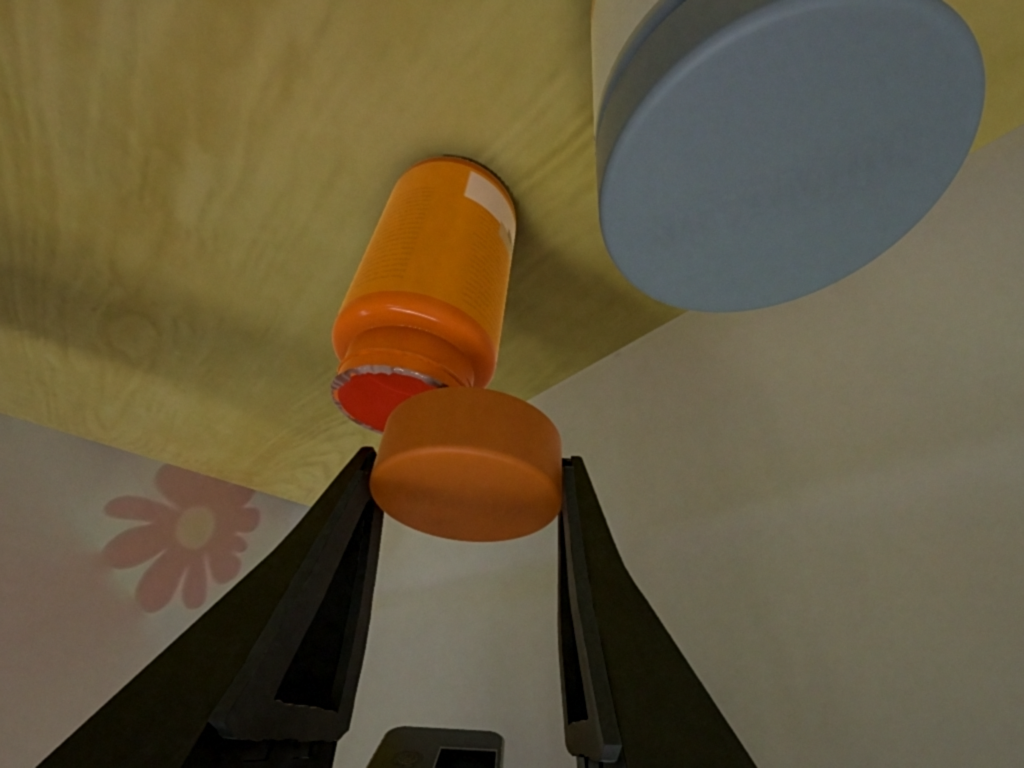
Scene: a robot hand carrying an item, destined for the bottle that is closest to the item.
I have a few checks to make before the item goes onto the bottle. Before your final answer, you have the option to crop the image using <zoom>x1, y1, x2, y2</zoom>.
<zoom>190, 278, 680, 768</zoom>
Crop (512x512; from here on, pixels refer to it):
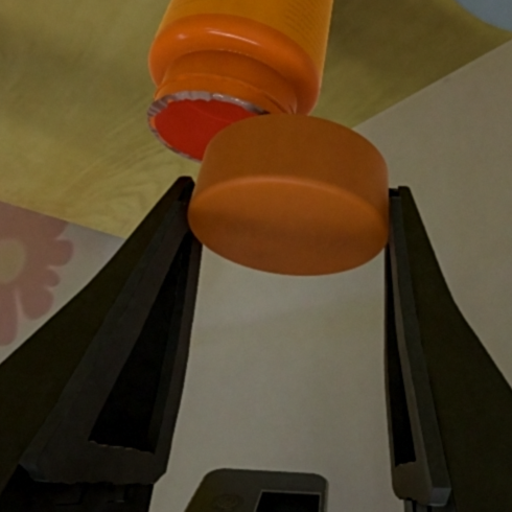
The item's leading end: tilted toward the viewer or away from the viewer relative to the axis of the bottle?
Away
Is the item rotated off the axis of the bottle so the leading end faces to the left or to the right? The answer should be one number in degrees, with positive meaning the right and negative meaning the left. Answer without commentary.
0
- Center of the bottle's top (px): (219, 137)
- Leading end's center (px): (296, 174)
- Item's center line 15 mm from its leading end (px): (289, 223)
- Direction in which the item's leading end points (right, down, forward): [0.06, -0.73, 0.68]
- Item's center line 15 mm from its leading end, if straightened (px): (288, 226)
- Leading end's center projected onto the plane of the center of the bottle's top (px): (300, 150)
